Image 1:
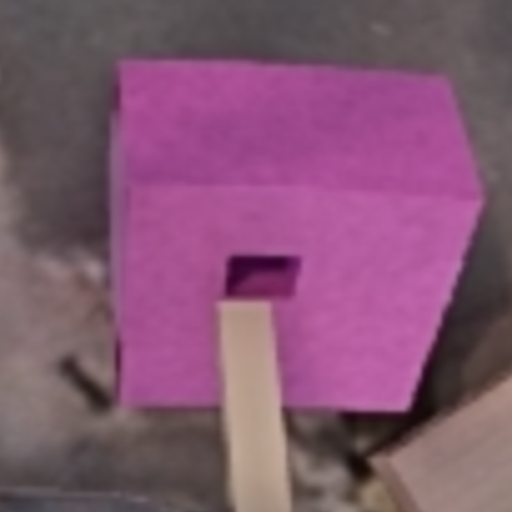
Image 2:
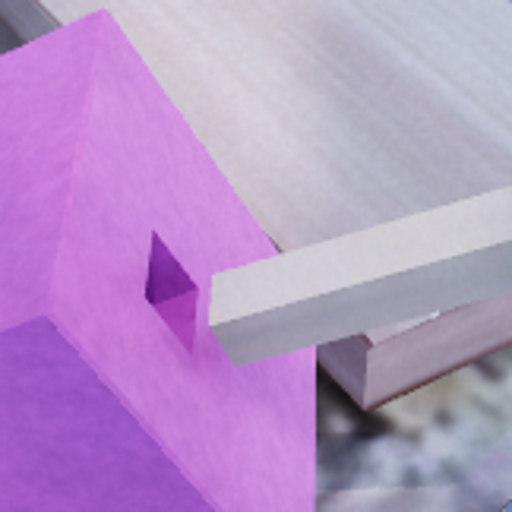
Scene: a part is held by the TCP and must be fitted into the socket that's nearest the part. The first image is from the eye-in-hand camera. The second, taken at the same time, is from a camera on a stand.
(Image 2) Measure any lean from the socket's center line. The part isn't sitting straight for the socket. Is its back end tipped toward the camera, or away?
Away
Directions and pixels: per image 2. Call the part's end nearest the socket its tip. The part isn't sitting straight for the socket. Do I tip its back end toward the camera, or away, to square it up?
Toward
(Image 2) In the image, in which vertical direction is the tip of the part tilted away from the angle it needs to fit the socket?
Up
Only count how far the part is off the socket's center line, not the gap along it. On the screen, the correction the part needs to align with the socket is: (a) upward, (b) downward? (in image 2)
(a) upward
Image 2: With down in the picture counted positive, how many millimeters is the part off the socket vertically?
5.0 mm
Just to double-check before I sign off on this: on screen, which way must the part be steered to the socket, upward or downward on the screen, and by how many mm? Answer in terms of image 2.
Upward, 5.0 mm
